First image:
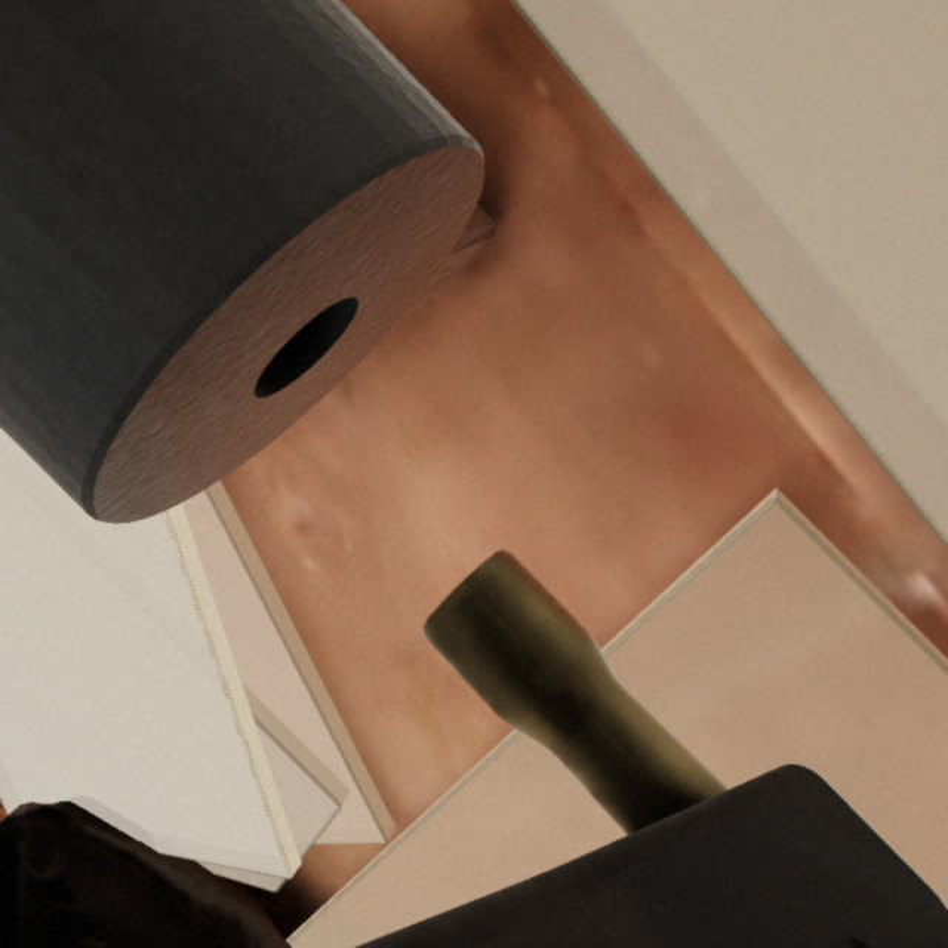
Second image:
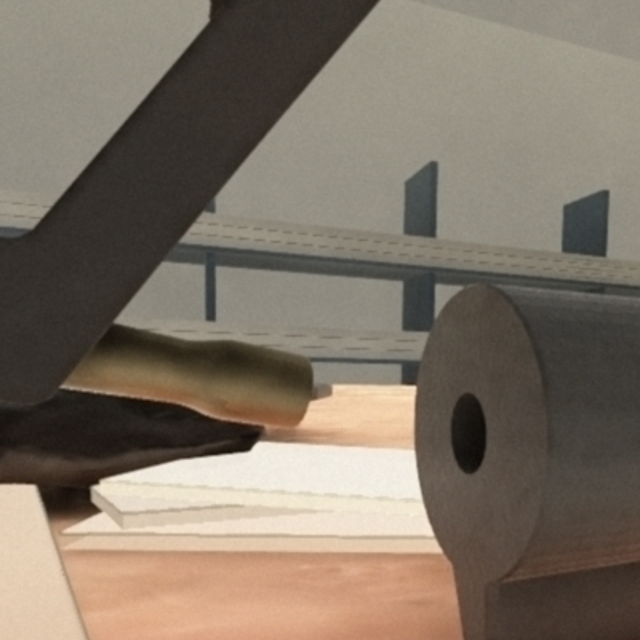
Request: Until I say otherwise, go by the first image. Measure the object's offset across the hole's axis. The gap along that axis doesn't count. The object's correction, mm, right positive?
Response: 5.0 mm
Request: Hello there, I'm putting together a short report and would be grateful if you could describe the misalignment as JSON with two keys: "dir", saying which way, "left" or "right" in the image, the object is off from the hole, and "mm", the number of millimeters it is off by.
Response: {"dir": "left", "mm": 5.0}
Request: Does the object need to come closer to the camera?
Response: No.
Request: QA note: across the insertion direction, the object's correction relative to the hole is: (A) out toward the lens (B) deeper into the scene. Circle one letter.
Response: B
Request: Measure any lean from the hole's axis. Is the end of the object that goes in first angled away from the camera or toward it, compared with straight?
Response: away
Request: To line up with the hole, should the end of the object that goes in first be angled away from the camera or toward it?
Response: toward
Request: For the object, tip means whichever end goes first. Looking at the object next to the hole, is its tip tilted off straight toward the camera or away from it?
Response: Its tip is tilted off away from the camera.
